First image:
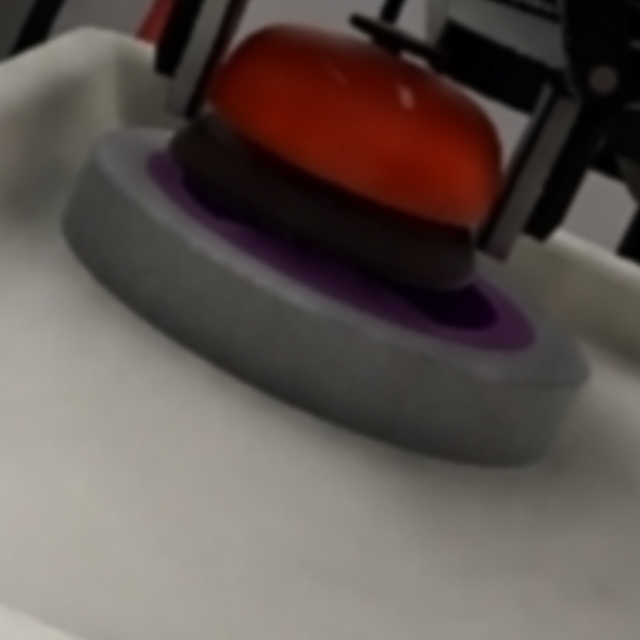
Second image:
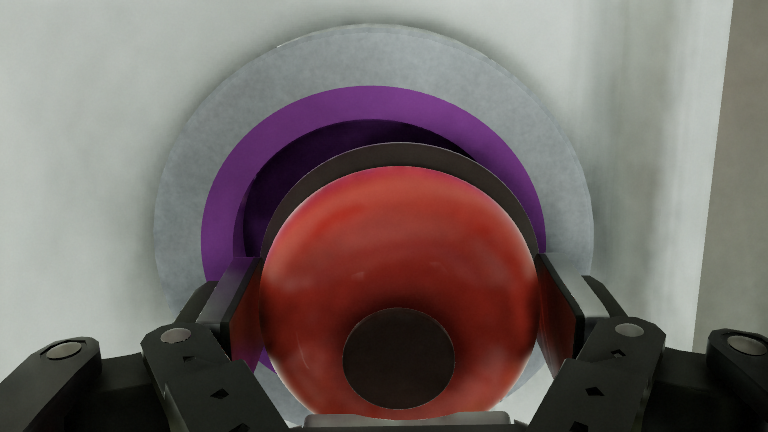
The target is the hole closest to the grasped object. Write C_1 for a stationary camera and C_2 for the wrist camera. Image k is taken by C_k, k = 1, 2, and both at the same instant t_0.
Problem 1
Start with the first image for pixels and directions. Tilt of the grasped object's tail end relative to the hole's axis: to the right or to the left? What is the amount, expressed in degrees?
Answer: 0 deg
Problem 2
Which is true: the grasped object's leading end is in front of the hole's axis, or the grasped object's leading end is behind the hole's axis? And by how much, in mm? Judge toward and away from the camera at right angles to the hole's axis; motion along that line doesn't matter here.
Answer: behind, 3.7 mm
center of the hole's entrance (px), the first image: (337, 242)
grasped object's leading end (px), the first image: (316, 212)
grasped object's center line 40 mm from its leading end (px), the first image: (389, 47)
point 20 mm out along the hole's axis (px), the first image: (375, 160)
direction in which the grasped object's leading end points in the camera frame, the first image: [-0.37, 0.91, 0.18]
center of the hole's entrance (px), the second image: (373, 255)
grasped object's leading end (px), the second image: (399, 273)
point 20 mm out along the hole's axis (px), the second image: (370, 287)
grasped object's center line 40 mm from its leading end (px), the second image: (403, 352)
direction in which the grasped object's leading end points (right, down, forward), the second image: [0.00, -0.32, 0.95]
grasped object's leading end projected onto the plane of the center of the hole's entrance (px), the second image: (399, 268)
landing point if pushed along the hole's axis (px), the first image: (310, 225)
